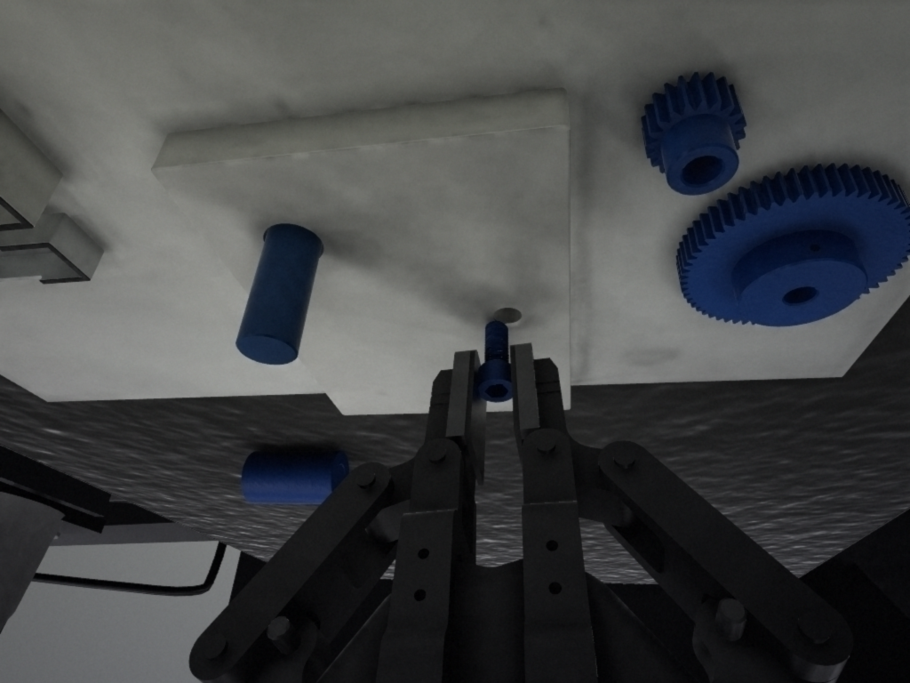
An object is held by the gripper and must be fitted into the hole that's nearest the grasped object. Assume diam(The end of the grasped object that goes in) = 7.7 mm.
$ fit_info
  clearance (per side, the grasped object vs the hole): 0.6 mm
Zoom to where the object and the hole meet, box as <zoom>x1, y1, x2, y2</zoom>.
<zoom>420, 300, 550, 430</zoom>
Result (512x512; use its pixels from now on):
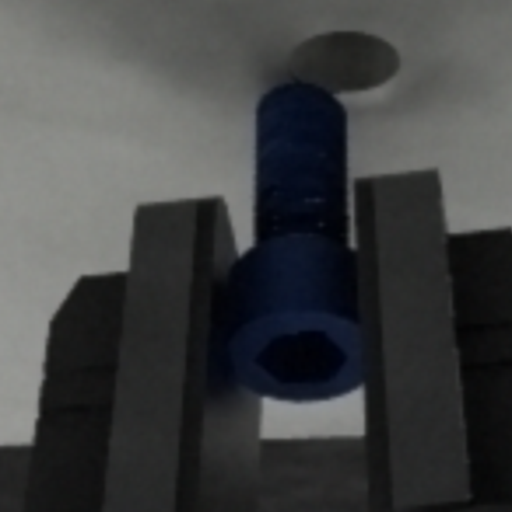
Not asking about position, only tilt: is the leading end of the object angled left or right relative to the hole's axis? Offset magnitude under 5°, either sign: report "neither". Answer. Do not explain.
neither
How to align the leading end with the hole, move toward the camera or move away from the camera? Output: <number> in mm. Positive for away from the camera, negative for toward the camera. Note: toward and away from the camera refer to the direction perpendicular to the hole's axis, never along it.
-3.9
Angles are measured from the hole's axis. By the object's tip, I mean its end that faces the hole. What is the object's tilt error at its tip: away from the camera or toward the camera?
The tip is off by 11° away from the camera.
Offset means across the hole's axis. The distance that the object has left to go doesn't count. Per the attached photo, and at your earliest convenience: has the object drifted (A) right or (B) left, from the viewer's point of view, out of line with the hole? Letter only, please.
B
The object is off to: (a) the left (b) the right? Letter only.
a
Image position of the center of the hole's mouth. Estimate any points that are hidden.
[344, 64]
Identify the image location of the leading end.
[301, 112]
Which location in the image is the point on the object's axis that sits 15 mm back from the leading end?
[301, 246]
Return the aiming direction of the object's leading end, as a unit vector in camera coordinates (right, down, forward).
[0.04, -0.74, 0.67]
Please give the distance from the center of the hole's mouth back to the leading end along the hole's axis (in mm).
2.3
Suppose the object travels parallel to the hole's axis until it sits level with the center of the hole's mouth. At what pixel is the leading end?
[301, 89]
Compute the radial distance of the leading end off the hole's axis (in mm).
5.4
